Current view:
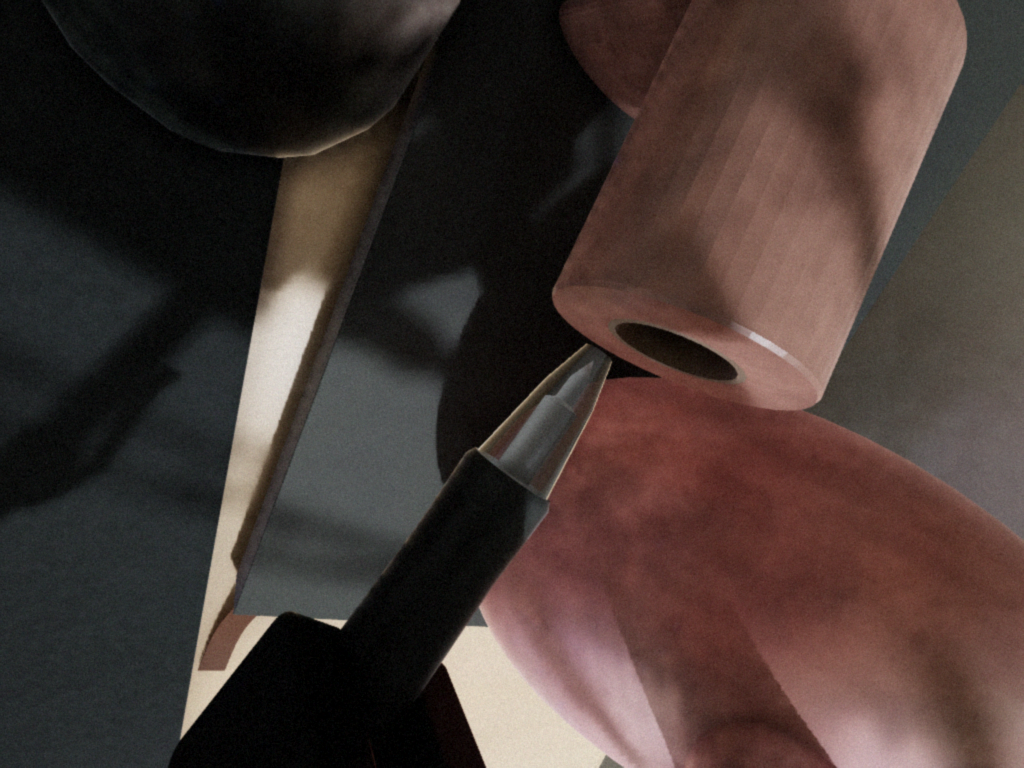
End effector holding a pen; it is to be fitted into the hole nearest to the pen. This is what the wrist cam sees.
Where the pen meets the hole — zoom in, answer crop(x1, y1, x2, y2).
crop(250, 178, 840, 768)
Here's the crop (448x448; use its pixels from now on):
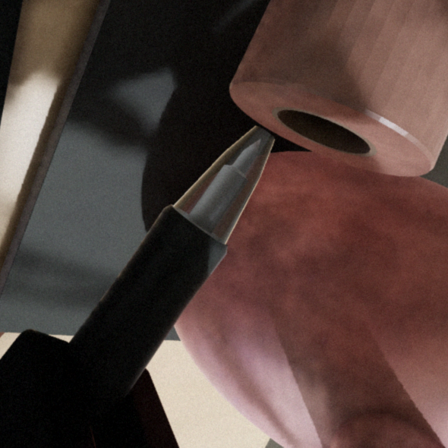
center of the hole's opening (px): (322, 132)
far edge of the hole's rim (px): (315, 141)
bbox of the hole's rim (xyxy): [277, 109, 370, 153]
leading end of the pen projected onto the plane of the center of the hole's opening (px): (278, 104)

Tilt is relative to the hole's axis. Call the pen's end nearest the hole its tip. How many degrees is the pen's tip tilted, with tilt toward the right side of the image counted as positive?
10°
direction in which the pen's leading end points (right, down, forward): [0.58, -0.81, 0.05]
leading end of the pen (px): (264, 132)

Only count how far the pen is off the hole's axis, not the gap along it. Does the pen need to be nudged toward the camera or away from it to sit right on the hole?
Away from it

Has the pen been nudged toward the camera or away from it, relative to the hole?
Toward it
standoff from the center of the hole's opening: 5 mm
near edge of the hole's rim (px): (330, 121)
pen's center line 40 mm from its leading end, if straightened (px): (148, 383)
